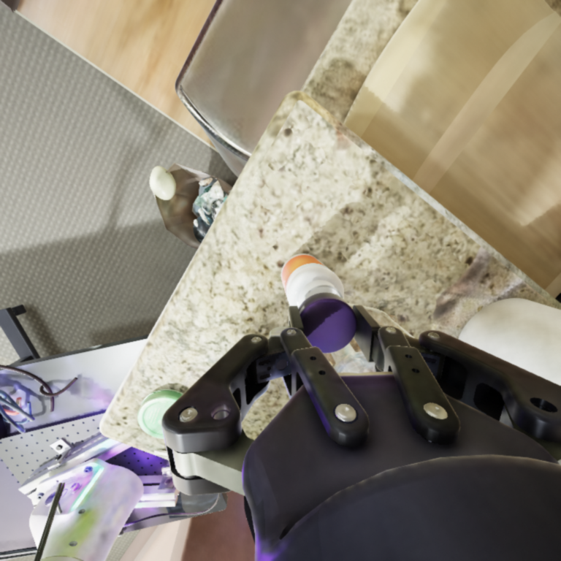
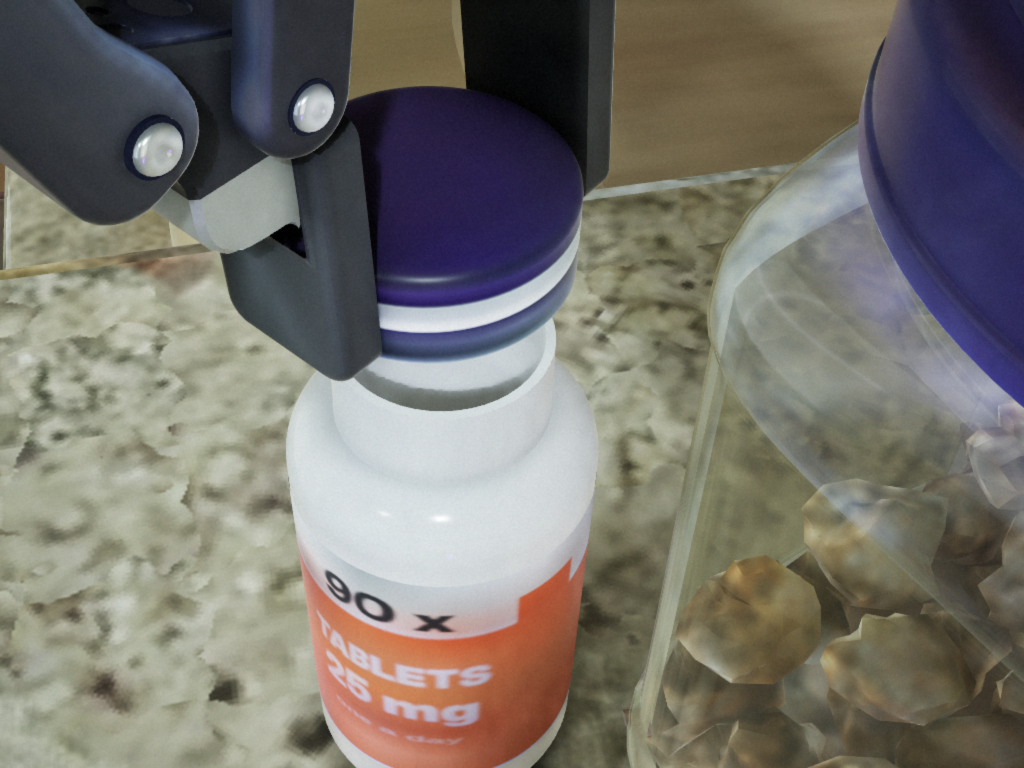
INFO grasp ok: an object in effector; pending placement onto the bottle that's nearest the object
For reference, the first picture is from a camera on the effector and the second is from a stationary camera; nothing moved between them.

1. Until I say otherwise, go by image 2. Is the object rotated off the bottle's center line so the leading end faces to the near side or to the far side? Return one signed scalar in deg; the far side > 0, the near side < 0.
1
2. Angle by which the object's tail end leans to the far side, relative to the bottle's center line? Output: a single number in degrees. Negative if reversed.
-1
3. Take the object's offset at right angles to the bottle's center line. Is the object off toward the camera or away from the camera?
toward the camera
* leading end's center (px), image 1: (323, 318)
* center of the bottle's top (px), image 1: (322, 305)
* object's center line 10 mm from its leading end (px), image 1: (326, 324)
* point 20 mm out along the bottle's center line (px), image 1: (329, 315)
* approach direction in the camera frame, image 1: [-0.07, -0.27, 0.96]
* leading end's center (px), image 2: (429, 258)
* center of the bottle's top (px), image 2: (442, 333)
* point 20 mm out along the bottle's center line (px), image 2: (440, 230)
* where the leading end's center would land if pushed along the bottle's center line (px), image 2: (431, 356)
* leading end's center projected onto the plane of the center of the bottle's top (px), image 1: (317, 308)
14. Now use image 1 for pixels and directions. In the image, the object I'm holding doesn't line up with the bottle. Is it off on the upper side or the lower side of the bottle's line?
lower
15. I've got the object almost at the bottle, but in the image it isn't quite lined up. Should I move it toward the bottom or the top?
top
